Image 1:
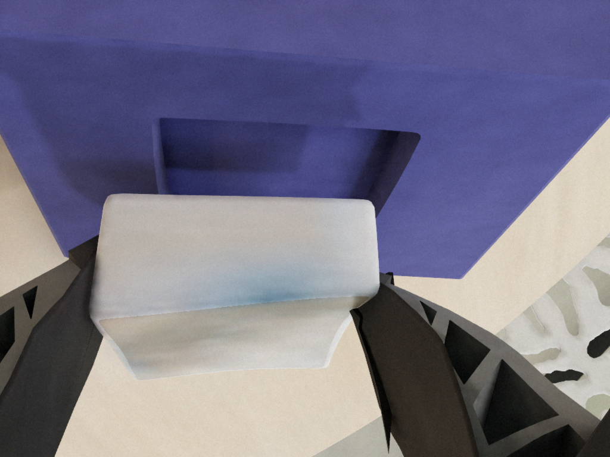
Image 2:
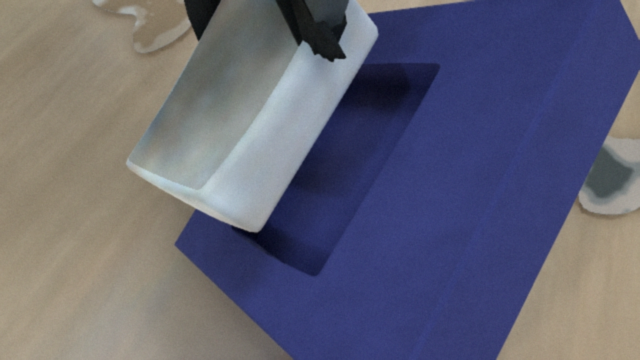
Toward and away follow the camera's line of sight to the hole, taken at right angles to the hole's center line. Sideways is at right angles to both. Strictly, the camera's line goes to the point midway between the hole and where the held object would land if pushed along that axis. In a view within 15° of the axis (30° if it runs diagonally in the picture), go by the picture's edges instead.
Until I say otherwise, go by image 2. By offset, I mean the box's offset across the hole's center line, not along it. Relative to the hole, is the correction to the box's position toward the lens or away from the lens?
Toward the lens
